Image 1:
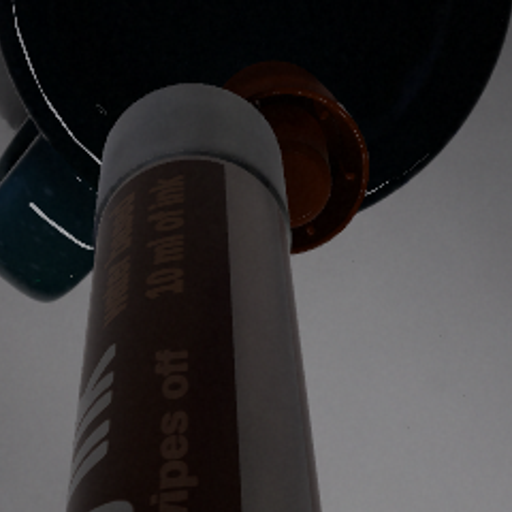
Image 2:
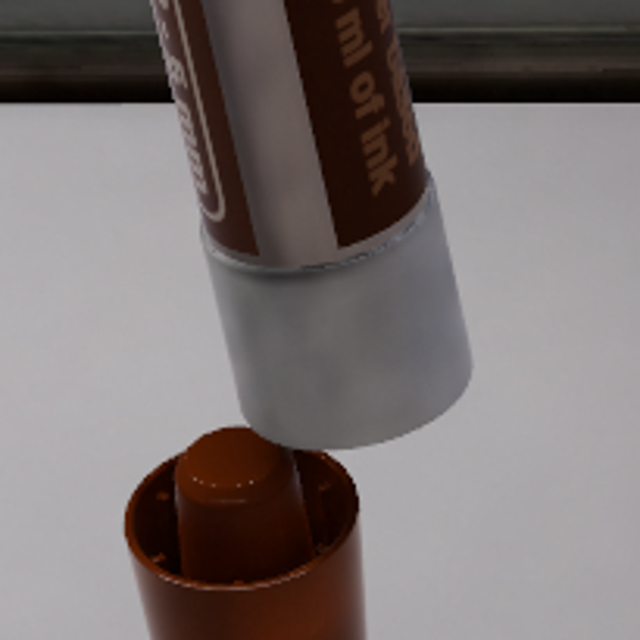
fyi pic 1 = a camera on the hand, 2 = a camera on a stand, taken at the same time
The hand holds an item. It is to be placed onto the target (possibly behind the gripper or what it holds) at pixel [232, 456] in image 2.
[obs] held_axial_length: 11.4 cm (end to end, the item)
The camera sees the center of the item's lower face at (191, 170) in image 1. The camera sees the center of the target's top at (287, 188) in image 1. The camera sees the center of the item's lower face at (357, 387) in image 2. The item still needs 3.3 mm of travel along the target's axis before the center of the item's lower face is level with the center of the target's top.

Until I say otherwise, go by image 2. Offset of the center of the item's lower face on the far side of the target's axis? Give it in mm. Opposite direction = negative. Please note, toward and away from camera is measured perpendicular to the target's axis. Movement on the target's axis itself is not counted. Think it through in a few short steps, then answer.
Image 2: leading end at (357, 387), target at (232, 456)
Image 1: leading end at (191, 170), target at (287, 188)
Let g be the gap along the axis, d the offset away from image 2's camera, and s the offset to the right in image 2
s ≈ 10.0 mm
In image 2 it looks 3.8 mm out along the axis: 0.77 g + 0.64 d - 0.01 s = 3.8
In image 1 it looks -8.8 mm across the axis (right is positive): -0.67 d - 0.75 s = -8.8
Solving: g = 3.5 mm, d = 1.9 mm
Answer: 1.9
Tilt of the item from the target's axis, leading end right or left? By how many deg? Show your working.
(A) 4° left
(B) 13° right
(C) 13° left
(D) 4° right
Leading end at (357, 387)
30 mm back along its center line: (281, 47)
If it were straight, that would be at (316, 74)
The difference has a component of 30.7 px left
At about 13.59 px/mm, that's 30.7 / 13.59 = 2.3 mm
Its tail end leans asin(2.3 / 30) = 4° that way, so its leading end points right
Answer: D
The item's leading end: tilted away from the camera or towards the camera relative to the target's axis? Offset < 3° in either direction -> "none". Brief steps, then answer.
Leading end at (357, 387)
30 mm back along its center line: (281, 47)
If it were straight, that would be at (316, 74)
The difference has a component of 35.5 px away from the camera
At about 8.28 px/mm, that's 35.5 / 8.28 = 4.3 mm
Its tail end leans asin(4.3 / 30) = 8° that way, so its leading end points towards the camera
Answer: towards
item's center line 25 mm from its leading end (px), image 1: (192, 292)
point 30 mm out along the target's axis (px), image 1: (309, 285)
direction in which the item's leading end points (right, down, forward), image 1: [0.00, -0.61, 0.79]
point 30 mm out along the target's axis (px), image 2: (188, 145)
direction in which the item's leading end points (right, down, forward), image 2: [0.20, 0.84, 0.50]
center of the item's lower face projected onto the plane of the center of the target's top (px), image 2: (361, 420)
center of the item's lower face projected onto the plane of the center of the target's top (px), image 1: (191, 161)
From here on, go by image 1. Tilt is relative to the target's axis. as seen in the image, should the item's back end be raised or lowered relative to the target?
it should be raised.
